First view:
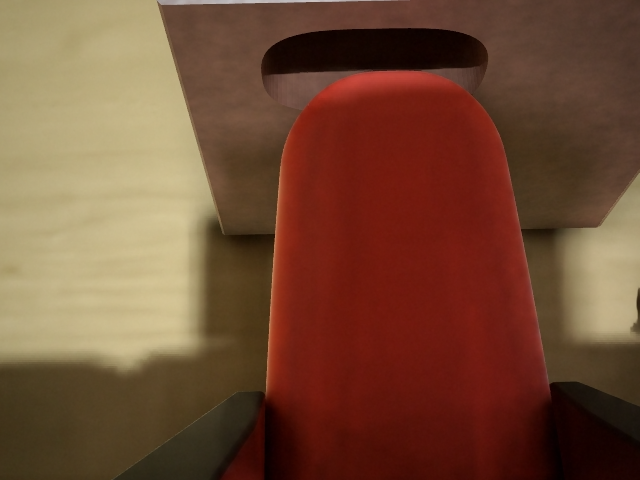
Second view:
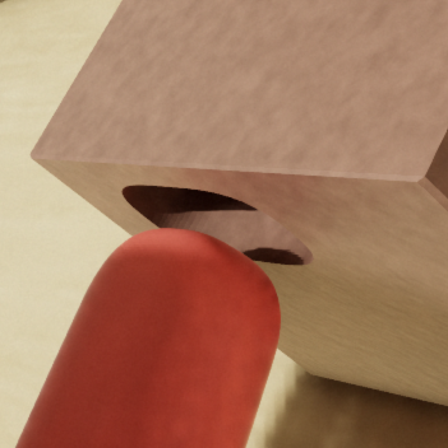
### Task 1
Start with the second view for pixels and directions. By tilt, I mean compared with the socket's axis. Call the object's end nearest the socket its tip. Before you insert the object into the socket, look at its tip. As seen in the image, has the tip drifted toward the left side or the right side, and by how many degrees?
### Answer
The left side, 6.4 degrees
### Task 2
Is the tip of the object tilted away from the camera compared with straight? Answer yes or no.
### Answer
no
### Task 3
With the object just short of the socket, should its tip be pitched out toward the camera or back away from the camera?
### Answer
Back away from the camera
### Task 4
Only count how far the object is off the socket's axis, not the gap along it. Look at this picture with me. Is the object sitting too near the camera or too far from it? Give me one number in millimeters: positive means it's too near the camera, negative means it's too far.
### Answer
+1.9 mm
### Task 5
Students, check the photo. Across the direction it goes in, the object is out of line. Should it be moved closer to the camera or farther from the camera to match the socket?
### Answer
Farther
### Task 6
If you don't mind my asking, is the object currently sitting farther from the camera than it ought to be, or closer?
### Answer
closer
